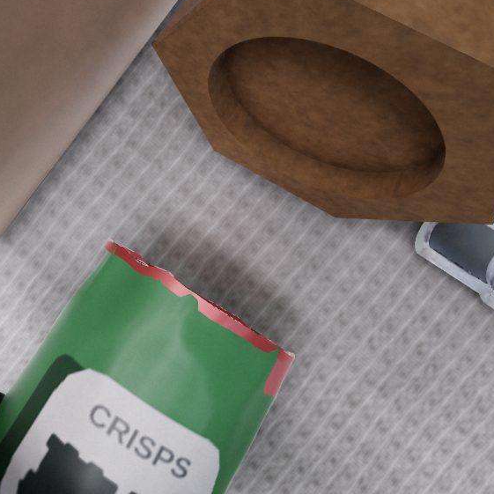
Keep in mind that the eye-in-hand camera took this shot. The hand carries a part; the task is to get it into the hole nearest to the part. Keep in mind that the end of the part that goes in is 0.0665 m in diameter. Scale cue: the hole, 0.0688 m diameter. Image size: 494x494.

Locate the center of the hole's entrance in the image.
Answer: (311, 130)

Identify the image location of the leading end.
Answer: (200, 291)

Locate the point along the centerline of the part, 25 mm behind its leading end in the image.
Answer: (157, 366)

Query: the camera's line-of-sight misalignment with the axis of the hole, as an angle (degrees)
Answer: 58

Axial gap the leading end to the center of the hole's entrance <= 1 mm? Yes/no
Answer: no

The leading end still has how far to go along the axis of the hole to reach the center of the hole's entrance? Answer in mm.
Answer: 51.0 mm

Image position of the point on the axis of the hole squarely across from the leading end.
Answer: (229, 291)

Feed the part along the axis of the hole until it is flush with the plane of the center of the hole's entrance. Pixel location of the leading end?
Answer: (270, 163)

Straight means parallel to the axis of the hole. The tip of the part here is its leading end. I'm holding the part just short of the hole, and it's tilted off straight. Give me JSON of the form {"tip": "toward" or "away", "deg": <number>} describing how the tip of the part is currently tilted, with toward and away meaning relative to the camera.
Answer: {"tip": "toward", "deg": 6}

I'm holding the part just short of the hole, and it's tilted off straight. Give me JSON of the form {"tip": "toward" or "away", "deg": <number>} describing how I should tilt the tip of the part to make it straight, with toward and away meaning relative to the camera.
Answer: {"tip": "away", "deg": 6}

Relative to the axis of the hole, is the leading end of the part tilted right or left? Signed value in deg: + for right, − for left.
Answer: 2

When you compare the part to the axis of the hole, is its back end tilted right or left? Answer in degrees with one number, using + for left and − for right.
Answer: 2

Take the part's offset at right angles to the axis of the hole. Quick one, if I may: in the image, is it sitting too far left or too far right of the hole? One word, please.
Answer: left

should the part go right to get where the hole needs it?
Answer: yes

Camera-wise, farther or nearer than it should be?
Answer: Farther

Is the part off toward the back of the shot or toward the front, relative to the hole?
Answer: Toward the back
